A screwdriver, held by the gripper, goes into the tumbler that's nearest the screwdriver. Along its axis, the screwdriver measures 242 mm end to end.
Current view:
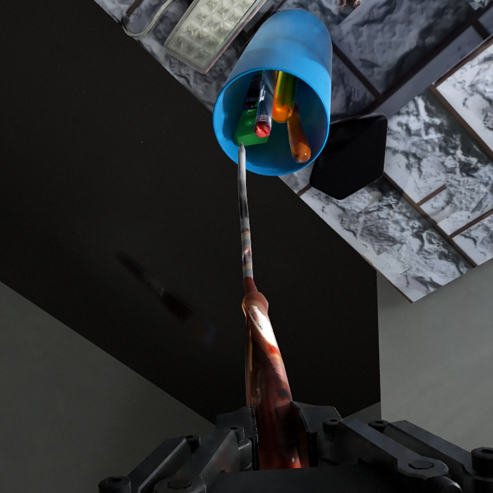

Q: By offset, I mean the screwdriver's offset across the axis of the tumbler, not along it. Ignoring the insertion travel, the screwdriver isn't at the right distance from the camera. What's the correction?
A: Bring it closer to the camera.
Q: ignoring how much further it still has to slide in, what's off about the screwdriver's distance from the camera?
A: it's too far
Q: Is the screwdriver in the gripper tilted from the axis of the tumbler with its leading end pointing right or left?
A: left
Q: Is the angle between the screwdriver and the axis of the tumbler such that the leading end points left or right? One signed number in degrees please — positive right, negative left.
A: -14
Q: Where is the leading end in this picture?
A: (241, 143)
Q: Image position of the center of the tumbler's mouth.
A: (269, 125)
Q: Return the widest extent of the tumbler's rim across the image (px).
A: 112 px
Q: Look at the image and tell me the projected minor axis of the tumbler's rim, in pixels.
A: 103 px
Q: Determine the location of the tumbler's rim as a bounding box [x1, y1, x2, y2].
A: [215, 70, 326, 174]
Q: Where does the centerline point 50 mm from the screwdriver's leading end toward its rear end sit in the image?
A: (246, 184)
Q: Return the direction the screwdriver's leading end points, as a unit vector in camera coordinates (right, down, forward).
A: [-0.08, -0.65, 0.75]
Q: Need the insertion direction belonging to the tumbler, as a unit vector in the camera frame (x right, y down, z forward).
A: [0.16, -0.61, 0.78]
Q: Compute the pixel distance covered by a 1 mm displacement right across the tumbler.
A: 1.4
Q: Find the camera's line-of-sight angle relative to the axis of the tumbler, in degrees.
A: 26°
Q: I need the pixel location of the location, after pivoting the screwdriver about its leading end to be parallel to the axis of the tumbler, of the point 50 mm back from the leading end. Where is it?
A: (227, 180)
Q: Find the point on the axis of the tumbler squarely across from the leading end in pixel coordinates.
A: (266, 136)
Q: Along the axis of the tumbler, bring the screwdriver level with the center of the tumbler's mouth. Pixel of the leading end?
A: (245, 131)
